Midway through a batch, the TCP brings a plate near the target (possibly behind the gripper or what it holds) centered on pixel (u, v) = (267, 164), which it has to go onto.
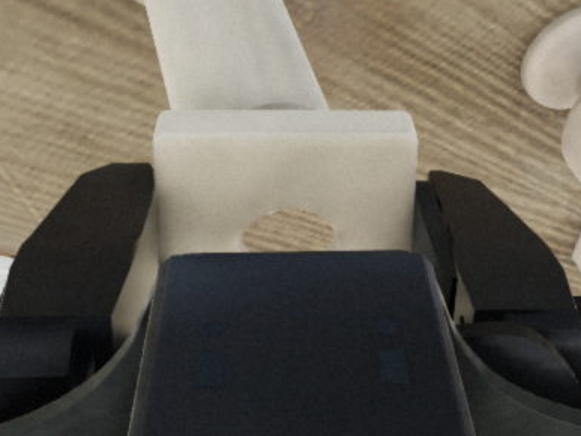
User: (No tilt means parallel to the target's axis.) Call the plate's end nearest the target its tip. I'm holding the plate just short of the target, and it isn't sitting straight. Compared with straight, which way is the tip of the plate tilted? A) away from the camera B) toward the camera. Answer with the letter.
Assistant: A
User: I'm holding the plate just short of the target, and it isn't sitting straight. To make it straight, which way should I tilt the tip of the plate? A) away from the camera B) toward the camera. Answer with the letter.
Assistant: B
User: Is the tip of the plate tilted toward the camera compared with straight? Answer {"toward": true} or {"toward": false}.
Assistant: {"toward": false}
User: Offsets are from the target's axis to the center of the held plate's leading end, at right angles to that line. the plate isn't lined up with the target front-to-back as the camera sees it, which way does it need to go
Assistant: forward, toward the camera
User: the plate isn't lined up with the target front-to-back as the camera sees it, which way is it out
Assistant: back, away from the camera
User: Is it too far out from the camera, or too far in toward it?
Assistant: Too far out from the camera, 2.2 mm.
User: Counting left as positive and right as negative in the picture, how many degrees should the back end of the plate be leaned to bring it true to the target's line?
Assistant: -10°
